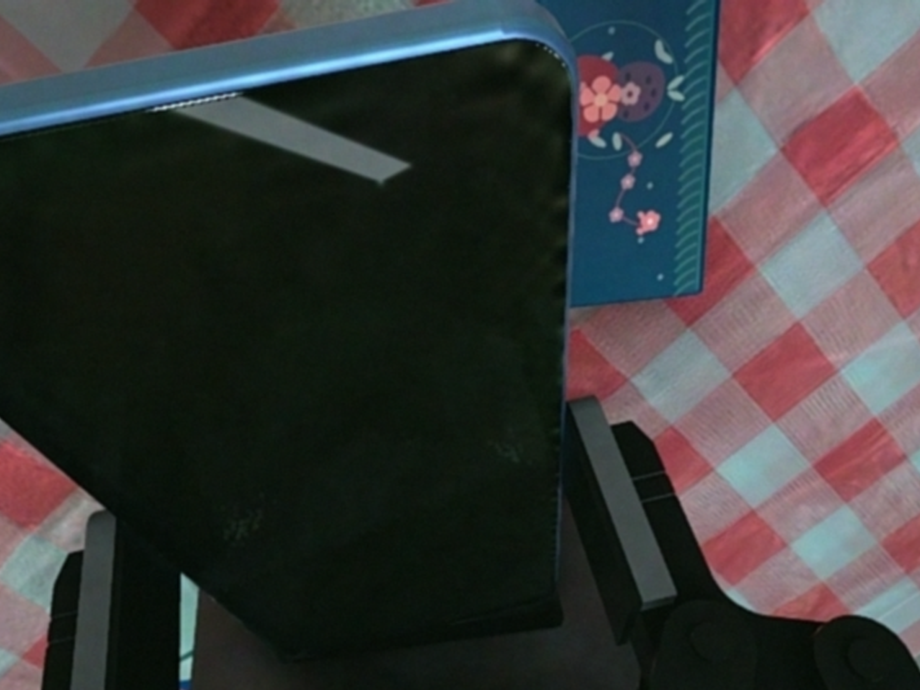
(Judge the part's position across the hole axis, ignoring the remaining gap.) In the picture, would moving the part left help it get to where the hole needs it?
Yes
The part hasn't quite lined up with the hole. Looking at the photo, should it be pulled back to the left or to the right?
It should be pulled back to the left.
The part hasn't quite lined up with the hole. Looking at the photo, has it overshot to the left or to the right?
It has overshot to the right.
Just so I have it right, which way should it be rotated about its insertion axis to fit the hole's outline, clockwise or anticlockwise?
Clockwise
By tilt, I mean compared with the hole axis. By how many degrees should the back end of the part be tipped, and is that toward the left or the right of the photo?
4°, toward the right.
